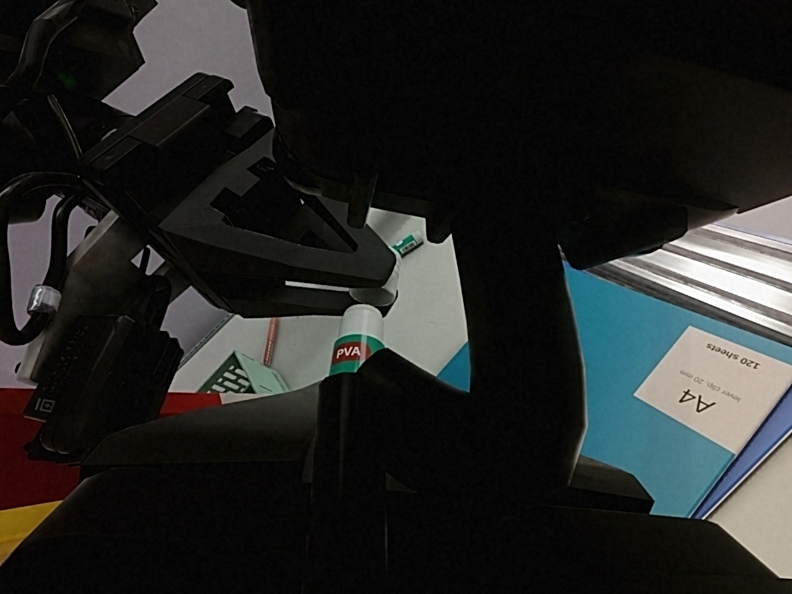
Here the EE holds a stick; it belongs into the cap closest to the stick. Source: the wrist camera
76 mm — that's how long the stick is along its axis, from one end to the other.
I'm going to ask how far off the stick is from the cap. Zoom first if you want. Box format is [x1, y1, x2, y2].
[280, 270, 420, 410]
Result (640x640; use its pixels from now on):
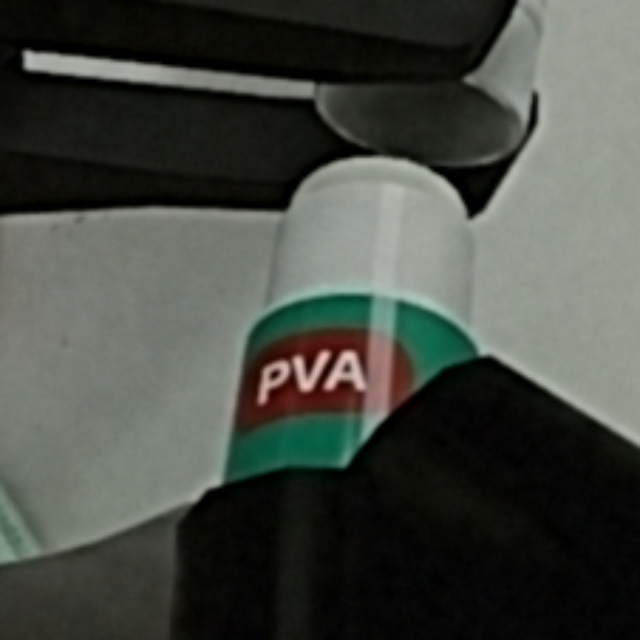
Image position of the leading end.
[380, 210]
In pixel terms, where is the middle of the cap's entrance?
[419, 116]
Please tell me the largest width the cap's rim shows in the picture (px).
194 px
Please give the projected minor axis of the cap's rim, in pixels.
91 px
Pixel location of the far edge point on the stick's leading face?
[371, 263]
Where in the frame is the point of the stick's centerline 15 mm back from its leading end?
[364, 351]
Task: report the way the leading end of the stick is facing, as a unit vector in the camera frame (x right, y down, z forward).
[0.02, -0.74, 0.68]
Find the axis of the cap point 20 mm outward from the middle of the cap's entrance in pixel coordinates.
[377, 317]
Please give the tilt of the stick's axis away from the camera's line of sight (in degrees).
51°
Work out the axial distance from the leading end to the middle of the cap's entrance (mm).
9.9 mm
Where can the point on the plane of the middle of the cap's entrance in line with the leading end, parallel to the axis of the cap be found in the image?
[400, 114]
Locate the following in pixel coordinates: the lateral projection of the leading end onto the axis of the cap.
[399, 212]
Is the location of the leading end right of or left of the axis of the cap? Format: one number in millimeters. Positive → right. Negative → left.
-1.7
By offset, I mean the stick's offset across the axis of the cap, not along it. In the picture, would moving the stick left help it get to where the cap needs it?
No
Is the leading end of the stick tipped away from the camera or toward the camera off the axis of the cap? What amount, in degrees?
away, 15°
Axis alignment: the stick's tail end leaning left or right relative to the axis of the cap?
right
